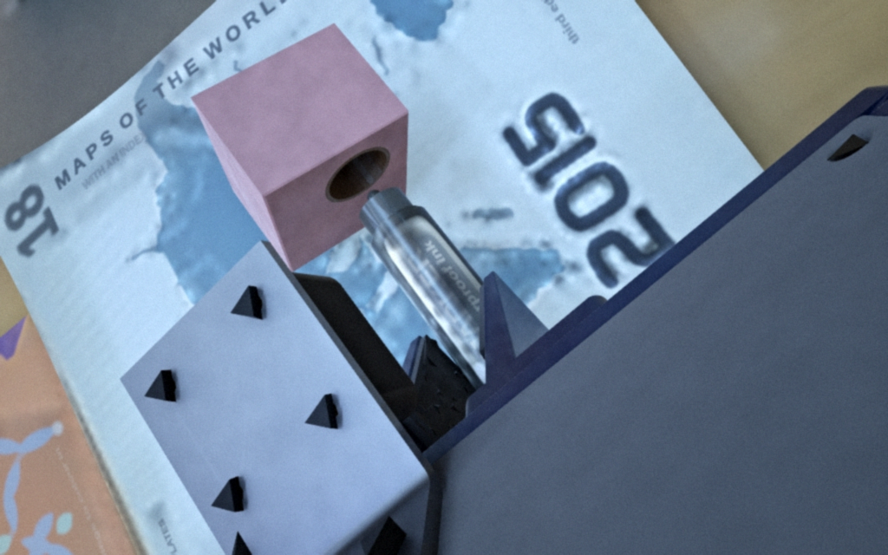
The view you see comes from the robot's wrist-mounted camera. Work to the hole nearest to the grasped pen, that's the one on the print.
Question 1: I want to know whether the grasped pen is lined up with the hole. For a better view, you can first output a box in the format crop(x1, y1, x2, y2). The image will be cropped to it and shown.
crop(290, 70, 610, 390)
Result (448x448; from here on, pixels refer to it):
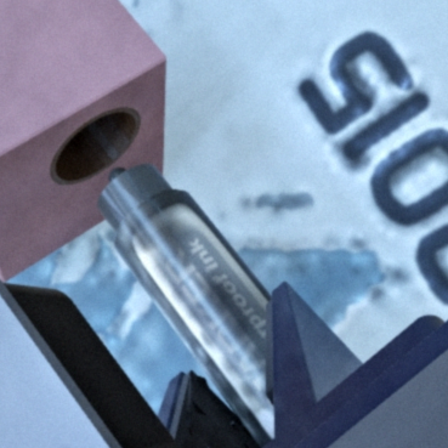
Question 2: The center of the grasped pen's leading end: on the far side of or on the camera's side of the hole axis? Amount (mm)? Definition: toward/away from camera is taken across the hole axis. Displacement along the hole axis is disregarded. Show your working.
Leading end at (113, 170), hole at (96, 147)
Gap along the axis ≈ 7.0 mm
Pushed straight in, it lands at (95, 147)
Its miss has a component of 0.3 px away from the camera
Scale that way ≈ 2.0 px/mm
Offset = 0.3 / 2.0 = 0.2 mm
Final answer: Far side, 0.2 mm
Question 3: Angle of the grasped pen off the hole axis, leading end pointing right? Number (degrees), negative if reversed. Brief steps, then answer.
Leading end at (113, 170)
50 mm back along its center line: (245, 342)
If it were straight, that would be at (249, 342)
The difference has a component of 3.1 px left
At about 4.8 px/mm, that's 3.1 / 4.8 = 0.6 mm
Its back end leans asin(0.6 / 50) = 1° that way, so its leading end points right
Final answer: 1
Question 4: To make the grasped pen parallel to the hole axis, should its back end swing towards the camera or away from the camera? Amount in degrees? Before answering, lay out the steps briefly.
If it were straight, the grasped pen would be seen about 65° from end-on
It's seen about 62° from end-on
Its back end leans 65 - 62 = 3° towards the camera, so its leading end points away from the camera
Final answer: Away, 3 degrees
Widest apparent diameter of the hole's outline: 96 px
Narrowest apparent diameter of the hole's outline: 43 px
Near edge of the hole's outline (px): (82, 129)
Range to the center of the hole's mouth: 21.7 cm
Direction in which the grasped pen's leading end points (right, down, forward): [-0.58, -0.75, 0.31]
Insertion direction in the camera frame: [-0.60, -0.76, 0.26]
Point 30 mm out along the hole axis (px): (174, 246)
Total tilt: 3 degrees
